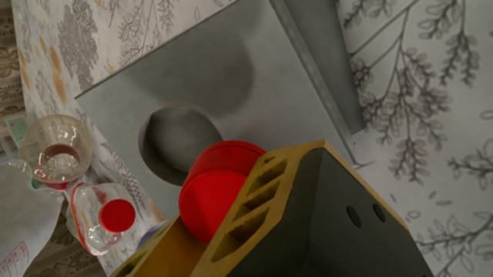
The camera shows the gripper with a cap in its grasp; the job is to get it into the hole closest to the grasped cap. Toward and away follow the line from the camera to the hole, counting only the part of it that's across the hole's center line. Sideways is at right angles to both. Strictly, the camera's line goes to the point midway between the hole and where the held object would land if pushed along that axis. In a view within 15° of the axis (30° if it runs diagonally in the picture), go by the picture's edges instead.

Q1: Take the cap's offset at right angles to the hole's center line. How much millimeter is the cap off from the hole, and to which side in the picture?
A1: 21 mm to the right
